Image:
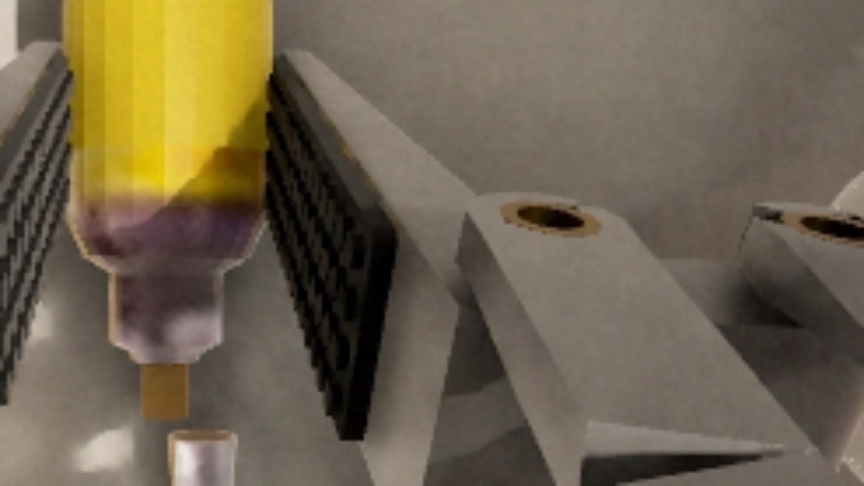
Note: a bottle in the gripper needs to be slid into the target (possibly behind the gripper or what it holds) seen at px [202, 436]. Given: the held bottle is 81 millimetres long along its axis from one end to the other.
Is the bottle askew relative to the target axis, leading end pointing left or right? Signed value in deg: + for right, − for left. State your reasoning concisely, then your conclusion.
Leading end at [165, 415]
50 mm back along its center line: [167, 96]
If it were straight, that would be at [165, 98]
The difference has a component of 1.5 px right
At about 6.36 px/mm, that's 1.5 / 6.36 = 0.2 mm
Its rear end leans asin(0.2 / 50) = 0° that way
Answer: 0
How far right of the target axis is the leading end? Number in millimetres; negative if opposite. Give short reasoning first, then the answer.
Leading end at [165, 415], target at [202, 436]
Gap along the axis ≈ 2.7 mm
Pushed straight in, it lands at [165, 432]
Its miss has a component of 36.9 px left
Scale that way ≈ 6.44 px/mm
Offset = 36.9 / 6.44 = 5.7 mm
Answer: -5.7
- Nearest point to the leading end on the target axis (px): [202, 419]
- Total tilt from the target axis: 1°
